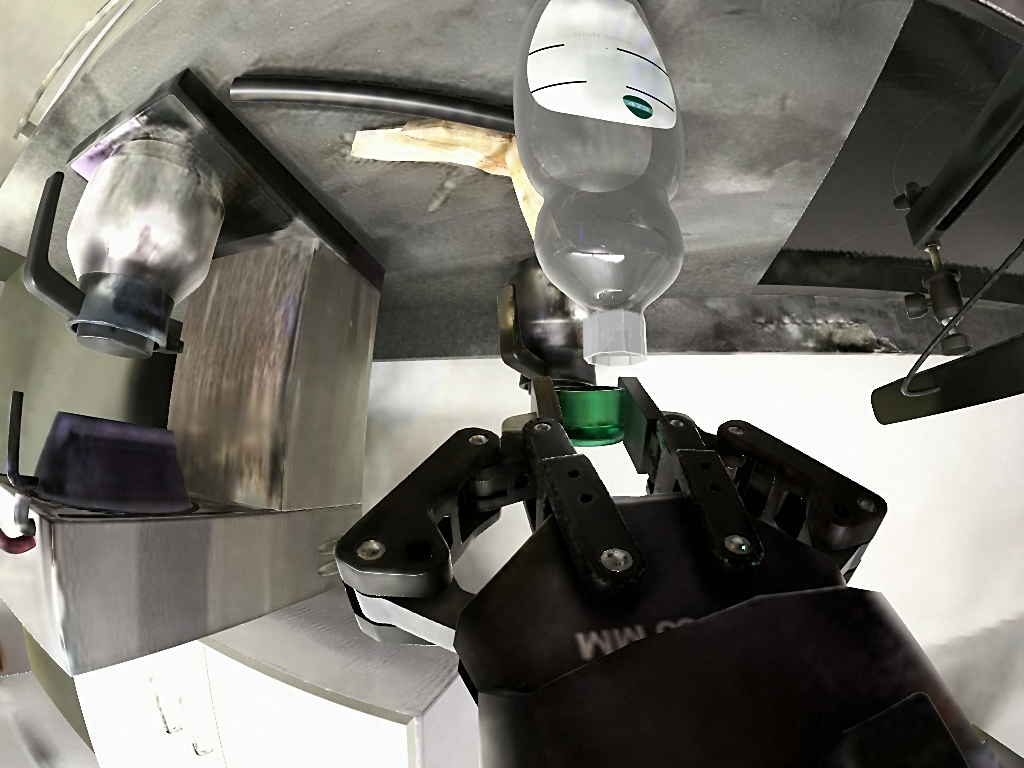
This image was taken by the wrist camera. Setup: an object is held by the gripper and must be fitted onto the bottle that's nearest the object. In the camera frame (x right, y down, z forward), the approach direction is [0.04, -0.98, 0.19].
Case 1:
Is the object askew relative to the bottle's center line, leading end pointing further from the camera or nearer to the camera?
Nearer
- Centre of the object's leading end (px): x=586, y=388
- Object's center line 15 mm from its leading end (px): x=586, y=427
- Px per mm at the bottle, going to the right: 2.6
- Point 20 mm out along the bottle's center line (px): x=616, y=411
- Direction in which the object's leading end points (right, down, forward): [-0.02, -1.00, -0.05]
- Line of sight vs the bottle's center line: 76°
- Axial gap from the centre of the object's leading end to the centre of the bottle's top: 11.2 mm
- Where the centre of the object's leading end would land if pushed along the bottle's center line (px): x=586, y=359
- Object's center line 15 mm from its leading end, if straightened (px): x=585, y=427
